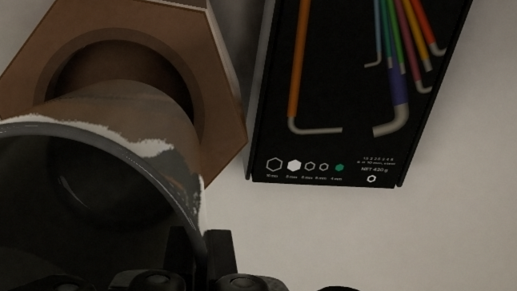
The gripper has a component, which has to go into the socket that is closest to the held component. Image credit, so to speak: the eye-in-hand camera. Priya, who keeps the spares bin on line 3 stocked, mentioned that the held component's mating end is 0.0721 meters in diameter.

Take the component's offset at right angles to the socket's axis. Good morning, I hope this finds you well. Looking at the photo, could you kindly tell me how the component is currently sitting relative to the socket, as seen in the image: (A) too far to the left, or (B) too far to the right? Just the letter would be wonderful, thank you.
B

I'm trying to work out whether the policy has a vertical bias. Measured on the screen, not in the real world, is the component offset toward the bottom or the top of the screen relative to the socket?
Bottom

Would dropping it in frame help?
No
